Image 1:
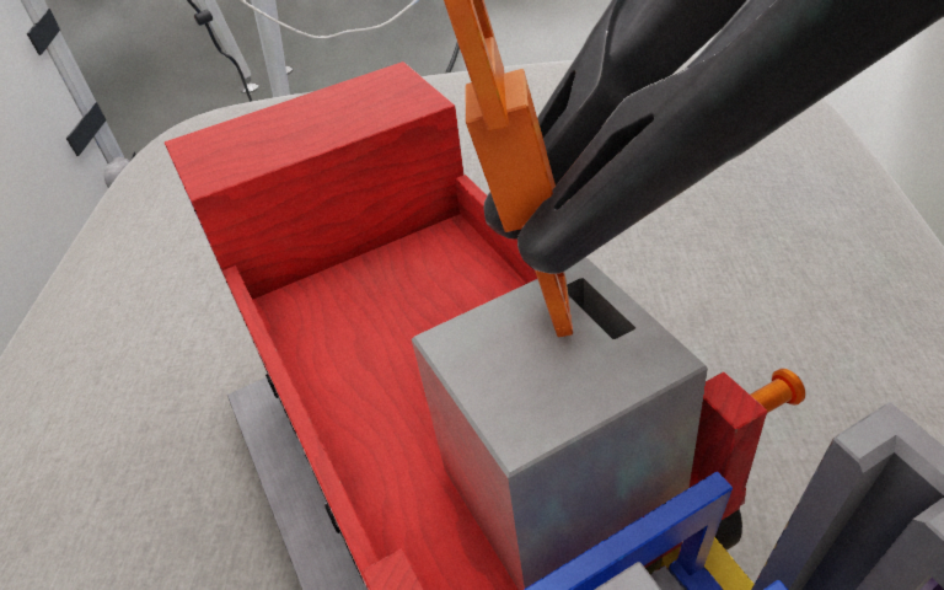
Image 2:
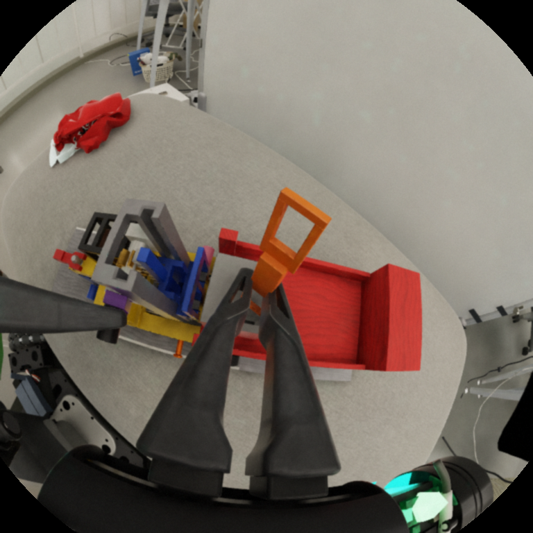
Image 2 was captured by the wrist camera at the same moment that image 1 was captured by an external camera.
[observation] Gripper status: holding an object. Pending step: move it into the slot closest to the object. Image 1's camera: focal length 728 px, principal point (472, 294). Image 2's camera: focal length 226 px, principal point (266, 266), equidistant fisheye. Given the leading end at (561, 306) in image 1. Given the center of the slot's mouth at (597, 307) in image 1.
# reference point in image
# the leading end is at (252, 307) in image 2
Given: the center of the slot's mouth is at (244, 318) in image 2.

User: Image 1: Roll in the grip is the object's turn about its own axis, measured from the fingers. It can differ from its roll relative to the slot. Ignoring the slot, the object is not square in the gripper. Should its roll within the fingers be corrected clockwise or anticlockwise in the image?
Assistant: Anticlockwise

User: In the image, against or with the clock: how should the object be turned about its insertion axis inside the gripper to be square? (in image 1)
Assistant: against the clock

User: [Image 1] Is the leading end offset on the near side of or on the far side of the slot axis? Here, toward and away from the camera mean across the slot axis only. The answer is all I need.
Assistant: Near side

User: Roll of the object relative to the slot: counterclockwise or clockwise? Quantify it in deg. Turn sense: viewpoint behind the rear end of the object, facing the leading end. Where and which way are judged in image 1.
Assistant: 28.8° clockwise

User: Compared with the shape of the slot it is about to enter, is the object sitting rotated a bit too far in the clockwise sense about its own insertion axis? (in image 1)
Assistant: Yes

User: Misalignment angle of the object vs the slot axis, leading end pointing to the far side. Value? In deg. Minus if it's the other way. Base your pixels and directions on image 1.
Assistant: 5.0

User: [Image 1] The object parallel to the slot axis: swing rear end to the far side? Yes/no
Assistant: Yes

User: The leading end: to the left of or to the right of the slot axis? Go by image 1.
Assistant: Left

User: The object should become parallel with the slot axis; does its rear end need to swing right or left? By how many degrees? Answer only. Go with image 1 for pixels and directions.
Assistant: 9.6° right

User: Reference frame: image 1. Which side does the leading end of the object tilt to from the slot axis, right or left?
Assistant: Right
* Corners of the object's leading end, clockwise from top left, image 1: (550, 279), (565, 276), (573, 335), (557, 338)
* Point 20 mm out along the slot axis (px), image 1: (597, 224)
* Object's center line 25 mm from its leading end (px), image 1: (531, 209)
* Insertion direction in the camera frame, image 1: [0.12, 0.72, 0.68]
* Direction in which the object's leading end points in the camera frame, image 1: [0.29, 0.65, 0.71]
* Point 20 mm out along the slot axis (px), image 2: (249, 311)
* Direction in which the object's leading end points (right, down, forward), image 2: [-0.24, 0.51, 0.82]
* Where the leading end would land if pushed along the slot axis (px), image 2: (251, 307)
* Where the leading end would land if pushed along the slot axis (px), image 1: (562, 312)
